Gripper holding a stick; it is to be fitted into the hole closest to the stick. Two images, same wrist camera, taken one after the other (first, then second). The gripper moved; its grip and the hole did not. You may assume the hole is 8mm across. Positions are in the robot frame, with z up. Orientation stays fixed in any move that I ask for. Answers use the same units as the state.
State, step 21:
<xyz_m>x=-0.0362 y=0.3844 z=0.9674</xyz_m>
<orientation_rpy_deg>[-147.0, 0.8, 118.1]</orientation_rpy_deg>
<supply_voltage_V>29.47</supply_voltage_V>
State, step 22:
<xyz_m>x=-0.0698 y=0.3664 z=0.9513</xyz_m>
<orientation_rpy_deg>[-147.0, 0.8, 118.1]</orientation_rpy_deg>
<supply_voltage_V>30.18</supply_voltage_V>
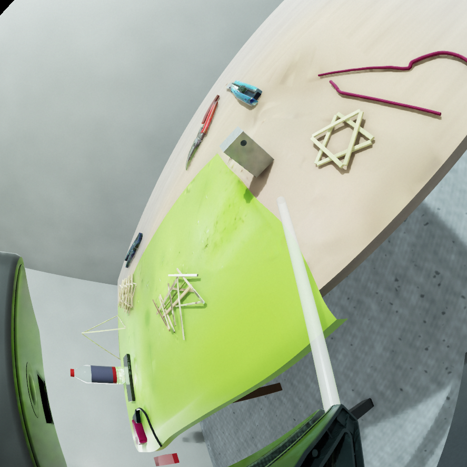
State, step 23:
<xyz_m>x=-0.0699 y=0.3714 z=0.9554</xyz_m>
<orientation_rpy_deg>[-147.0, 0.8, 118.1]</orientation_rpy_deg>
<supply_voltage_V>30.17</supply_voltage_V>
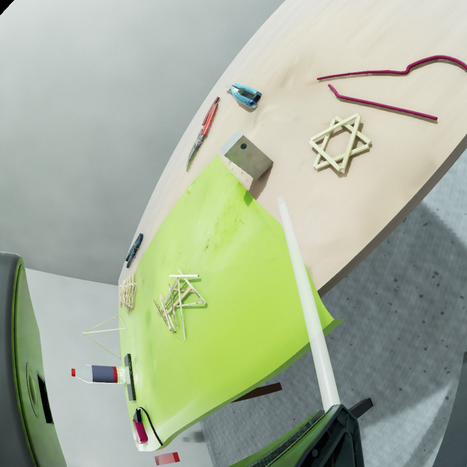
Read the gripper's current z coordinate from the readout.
0.9554 m

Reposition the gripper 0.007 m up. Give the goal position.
x=-0.0699 y=0.3714 z=0.9624
